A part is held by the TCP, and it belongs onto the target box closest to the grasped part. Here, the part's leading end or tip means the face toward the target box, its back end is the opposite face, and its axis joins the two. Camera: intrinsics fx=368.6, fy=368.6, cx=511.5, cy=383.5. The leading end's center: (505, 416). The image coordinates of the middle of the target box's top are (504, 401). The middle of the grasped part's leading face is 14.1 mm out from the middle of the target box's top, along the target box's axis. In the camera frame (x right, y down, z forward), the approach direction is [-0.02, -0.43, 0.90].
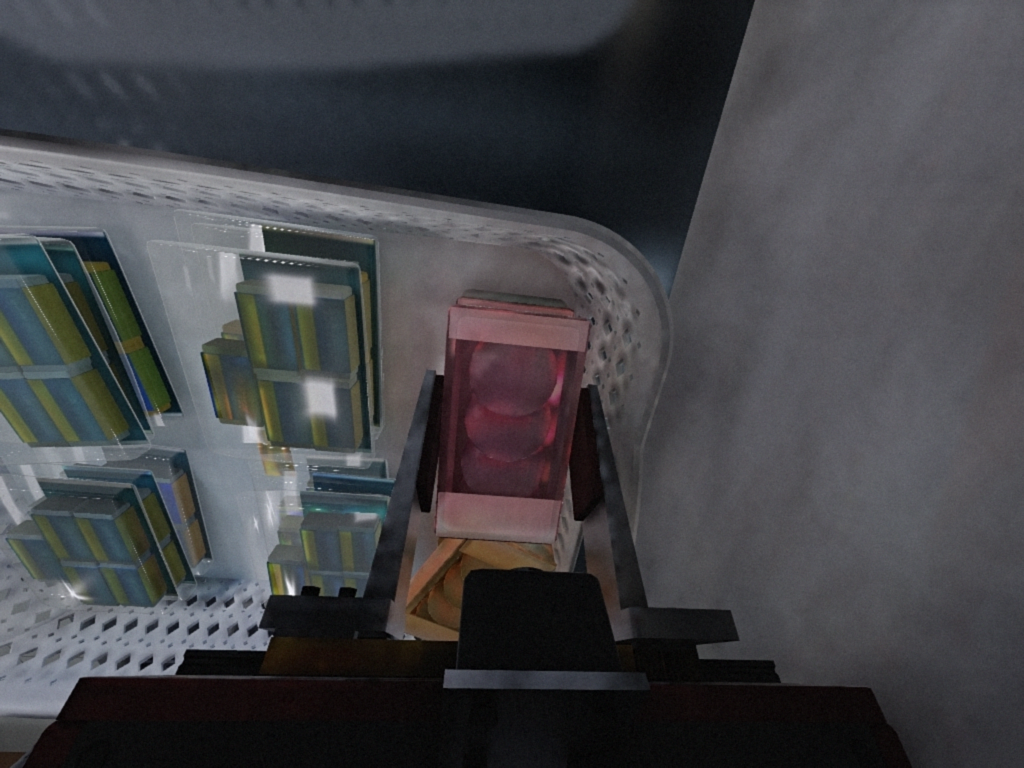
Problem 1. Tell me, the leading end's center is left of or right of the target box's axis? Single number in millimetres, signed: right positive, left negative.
0.4
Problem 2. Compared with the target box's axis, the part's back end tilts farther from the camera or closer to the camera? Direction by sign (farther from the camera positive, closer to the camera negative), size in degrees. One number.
-11
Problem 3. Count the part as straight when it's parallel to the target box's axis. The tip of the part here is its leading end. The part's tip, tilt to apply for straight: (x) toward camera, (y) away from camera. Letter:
x
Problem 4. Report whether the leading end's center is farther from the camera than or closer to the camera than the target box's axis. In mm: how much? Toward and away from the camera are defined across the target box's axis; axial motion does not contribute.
0.2 mm closer
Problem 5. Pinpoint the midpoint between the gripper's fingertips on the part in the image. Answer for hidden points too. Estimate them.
(509, 398)
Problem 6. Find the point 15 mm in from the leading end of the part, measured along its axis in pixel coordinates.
(506, 429)
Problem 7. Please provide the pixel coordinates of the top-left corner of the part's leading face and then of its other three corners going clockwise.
(457, 303), (576, 316), (547, 512), (443, 504)
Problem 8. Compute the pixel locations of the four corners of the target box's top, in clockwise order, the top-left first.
(455, 295), (577, 309), (543, 483), (446, 475)
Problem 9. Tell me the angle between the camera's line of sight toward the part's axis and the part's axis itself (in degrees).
20
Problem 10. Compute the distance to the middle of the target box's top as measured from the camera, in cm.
17.1 cm
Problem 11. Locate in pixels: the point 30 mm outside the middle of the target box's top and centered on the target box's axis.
(504, 437)
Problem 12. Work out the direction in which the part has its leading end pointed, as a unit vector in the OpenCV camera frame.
[-0.04, -0.25, 0.97]
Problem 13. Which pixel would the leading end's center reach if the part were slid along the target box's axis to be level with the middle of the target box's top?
(505, 400)
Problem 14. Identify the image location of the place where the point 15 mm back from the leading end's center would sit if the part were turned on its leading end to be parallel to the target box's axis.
(505, 436)
